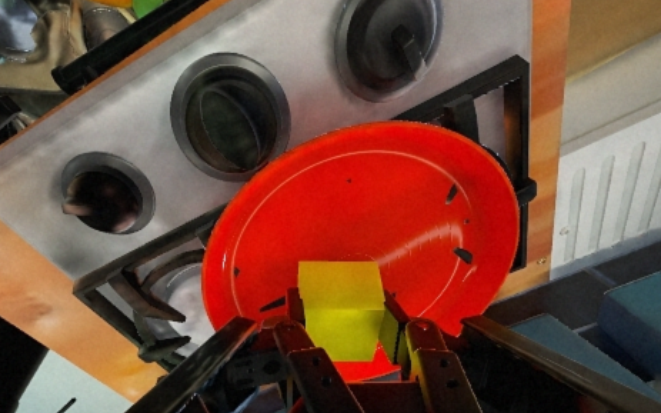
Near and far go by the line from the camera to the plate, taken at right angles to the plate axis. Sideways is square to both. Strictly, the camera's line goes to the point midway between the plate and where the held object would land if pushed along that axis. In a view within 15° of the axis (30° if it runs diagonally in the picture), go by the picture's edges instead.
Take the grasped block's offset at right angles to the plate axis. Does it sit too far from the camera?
No.
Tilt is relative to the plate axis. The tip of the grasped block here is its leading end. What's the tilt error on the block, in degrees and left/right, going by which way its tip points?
6° right
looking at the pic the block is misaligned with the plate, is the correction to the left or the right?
to the right
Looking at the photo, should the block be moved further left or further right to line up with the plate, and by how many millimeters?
Further right, 13.4 mm
